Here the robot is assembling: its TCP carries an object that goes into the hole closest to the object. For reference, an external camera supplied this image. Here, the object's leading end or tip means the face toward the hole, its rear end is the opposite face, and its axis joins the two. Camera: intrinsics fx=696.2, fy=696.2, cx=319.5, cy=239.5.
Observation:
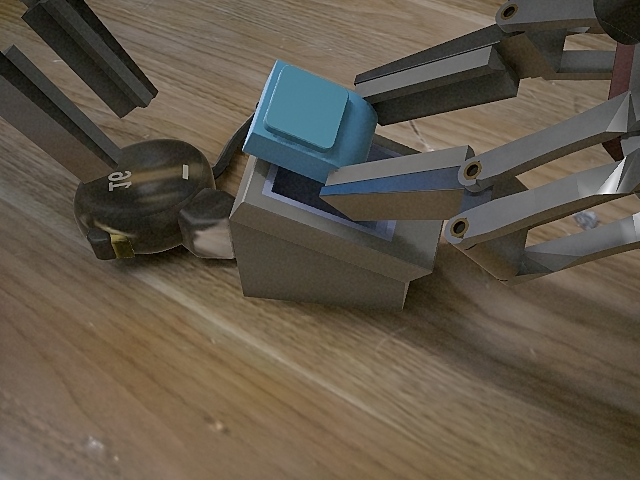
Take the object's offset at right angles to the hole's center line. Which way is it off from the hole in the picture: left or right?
Left

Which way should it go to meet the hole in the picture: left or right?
Right

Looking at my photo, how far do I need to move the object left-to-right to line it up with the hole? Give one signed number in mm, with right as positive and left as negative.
+14.3 mm

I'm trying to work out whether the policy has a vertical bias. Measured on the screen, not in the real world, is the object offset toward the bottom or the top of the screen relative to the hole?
Top

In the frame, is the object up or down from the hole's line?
It's up from the line in the frame.

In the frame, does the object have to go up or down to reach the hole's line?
It has to go down in the frame.
